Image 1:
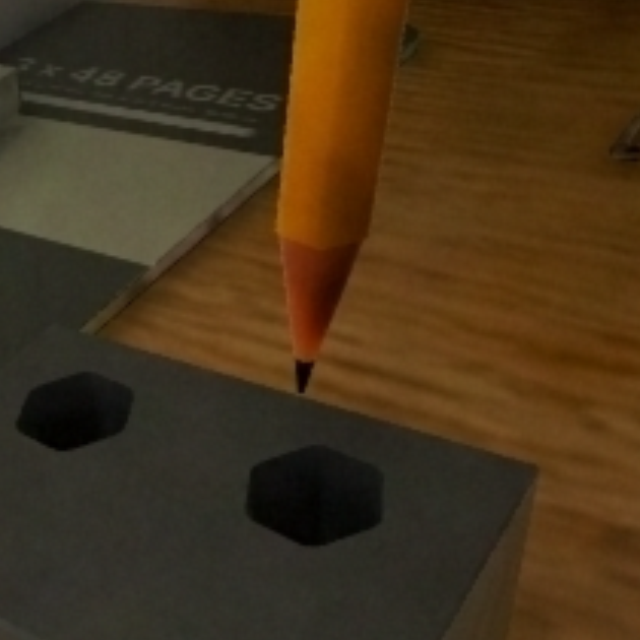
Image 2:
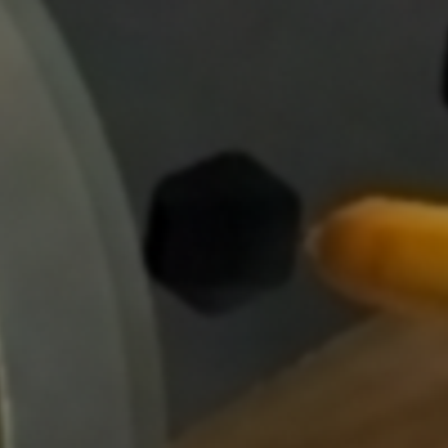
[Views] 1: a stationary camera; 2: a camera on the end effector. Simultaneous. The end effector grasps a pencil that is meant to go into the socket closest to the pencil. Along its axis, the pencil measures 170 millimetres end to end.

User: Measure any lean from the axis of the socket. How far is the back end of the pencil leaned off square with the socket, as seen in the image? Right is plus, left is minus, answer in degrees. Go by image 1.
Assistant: 5°
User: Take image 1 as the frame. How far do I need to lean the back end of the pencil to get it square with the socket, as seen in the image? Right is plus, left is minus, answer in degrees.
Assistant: -5°
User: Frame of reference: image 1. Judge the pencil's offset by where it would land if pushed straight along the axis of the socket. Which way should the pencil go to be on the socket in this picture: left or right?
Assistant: right
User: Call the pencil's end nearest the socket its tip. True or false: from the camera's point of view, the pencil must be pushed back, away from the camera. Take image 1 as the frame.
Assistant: False
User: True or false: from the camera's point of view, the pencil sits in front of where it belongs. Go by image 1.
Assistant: False
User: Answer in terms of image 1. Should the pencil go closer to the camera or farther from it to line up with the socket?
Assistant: Closer
